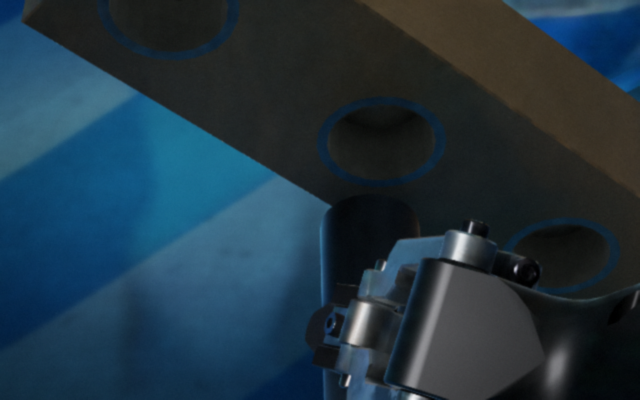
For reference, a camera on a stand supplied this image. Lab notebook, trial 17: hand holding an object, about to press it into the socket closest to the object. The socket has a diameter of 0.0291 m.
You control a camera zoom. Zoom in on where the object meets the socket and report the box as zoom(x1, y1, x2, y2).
zoom(280, 40, 550, 310)
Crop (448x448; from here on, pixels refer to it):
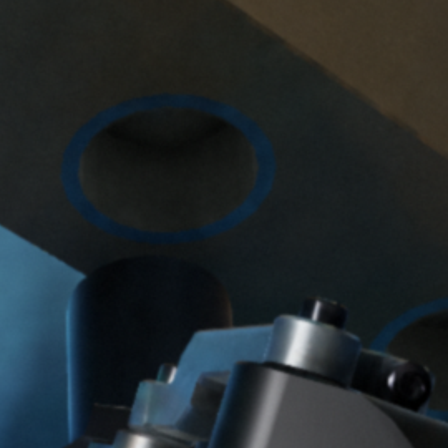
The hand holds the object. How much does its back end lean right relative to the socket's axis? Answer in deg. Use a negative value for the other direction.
1
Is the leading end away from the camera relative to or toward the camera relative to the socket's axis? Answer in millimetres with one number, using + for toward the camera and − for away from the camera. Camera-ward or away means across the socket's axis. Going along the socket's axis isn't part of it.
-16.7
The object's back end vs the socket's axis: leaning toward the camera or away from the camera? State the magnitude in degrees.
0 deg
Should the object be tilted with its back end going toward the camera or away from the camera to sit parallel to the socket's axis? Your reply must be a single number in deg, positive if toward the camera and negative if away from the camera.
0
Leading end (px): (148, 310)
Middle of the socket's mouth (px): (168, 171)
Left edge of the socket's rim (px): (77, 175)
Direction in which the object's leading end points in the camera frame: [-0.02, -0.74, 0.68]
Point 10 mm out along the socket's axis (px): (170, 215)
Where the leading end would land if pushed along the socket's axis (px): (146, 241)
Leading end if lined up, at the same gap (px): (171, 240)
